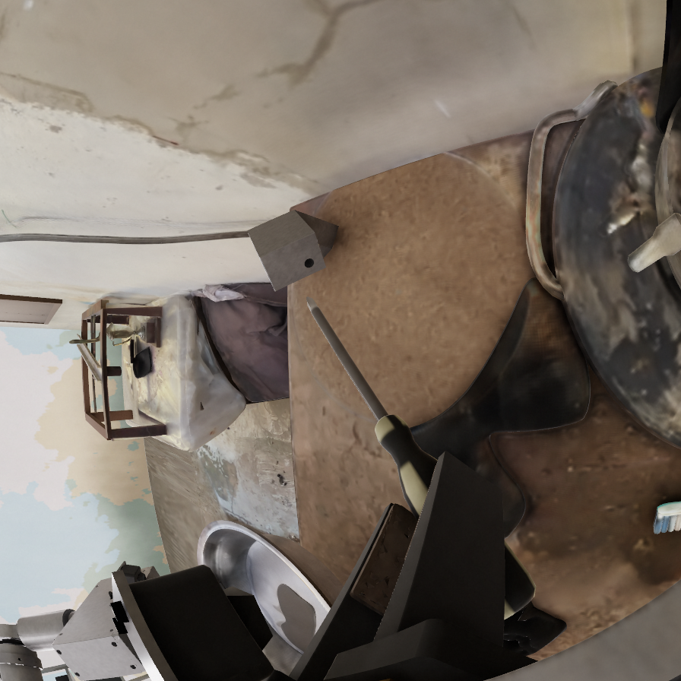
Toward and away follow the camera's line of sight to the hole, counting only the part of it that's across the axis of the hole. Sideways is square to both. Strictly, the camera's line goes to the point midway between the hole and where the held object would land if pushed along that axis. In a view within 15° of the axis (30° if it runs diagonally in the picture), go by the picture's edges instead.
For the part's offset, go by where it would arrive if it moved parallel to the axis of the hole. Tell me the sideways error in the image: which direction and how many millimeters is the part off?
Left, 12.6 mm
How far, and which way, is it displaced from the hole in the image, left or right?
12.6 mm left
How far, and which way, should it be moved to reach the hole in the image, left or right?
12.6 mm right
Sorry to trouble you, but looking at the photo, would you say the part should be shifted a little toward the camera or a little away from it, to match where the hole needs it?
toward
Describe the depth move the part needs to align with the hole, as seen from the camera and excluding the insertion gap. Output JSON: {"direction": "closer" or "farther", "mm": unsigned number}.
{"direction": "closer", "mm": 1.4}
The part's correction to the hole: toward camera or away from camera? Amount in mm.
Toward camera, 1.4 mm.
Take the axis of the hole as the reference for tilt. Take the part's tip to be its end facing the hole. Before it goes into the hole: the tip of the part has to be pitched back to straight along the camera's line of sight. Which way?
Away from the lens
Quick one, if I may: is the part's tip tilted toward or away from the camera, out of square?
Toward
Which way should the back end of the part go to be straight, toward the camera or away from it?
Toward the camera, by 2.9°.
